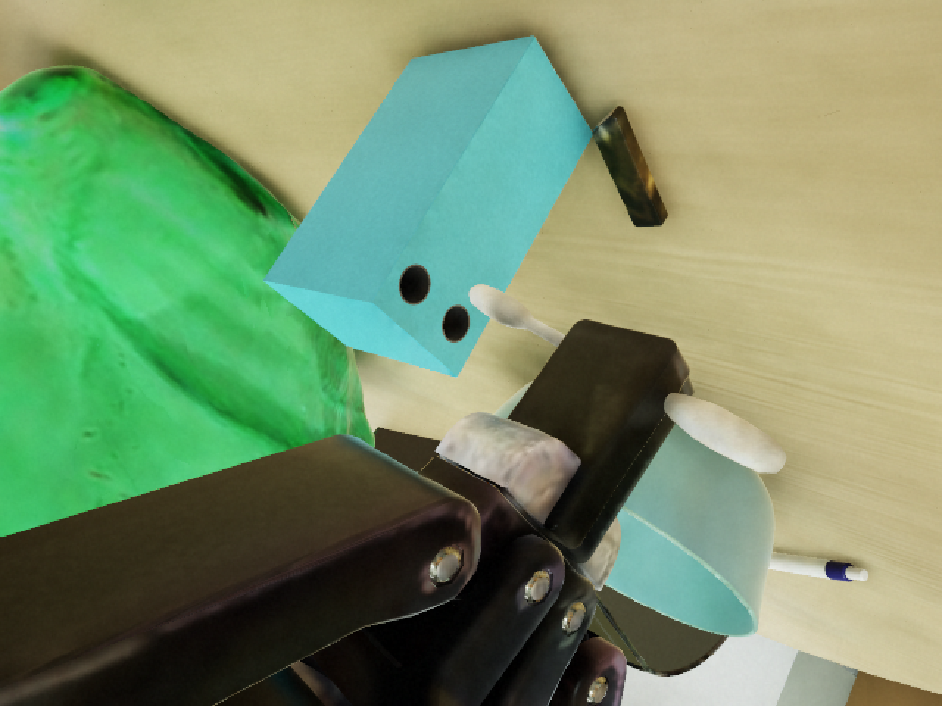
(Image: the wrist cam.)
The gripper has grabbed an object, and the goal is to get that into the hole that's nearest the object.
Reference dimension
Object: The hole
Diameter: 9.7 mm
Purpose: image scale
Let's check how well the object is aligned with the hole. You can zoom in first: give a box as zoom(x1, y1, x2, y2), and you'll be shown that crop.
zoom(240, 80, 590, 430)
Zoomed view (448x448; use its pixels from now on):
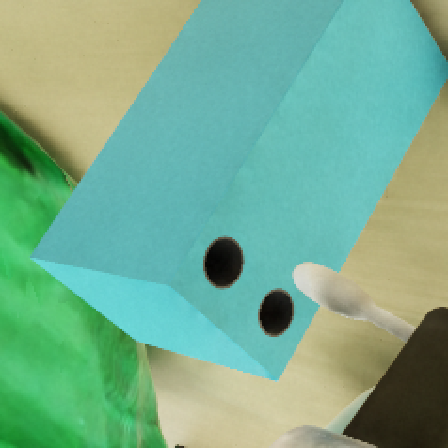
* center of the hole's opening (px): (224, 262)
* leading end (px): (298, 271)
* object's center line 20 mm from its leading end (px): (364, 308)
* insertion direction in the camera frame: [-0.69, -0.17, 0.70]
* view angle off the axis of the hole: 40.0°
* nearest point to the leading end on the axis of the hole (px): (321, 278)
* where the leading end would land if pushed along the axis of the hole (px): (201, 256)
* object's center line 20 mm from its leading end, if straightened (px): (384, 285)

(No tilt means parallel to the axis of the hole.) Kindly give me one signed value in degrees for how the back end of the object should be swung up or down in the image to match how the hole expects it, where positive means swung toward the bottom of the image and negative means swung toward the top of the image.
-12.0°

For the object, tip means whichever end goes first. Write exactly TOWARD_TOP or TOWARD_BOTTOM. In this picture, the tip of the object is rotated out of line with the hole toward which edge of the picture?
TOWARD_TOP

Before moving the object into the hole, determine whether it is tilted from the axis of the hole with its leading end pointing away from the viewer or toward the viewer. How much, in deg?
away, 9.4°

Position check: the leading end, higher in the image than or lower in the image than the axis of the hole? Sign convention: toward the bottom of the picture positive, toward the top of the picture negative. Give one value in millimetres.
-0.5

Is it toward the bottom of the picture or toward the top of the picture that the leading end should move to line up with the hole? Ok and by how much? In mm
down, 0.5 mm

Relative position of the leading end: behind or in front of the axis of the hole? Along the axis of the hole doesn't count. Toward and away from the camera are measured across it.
in front

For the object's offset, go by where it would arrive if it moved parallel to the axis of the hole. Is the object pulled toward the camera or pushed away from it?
pulled
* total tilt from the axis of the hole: 15.2°
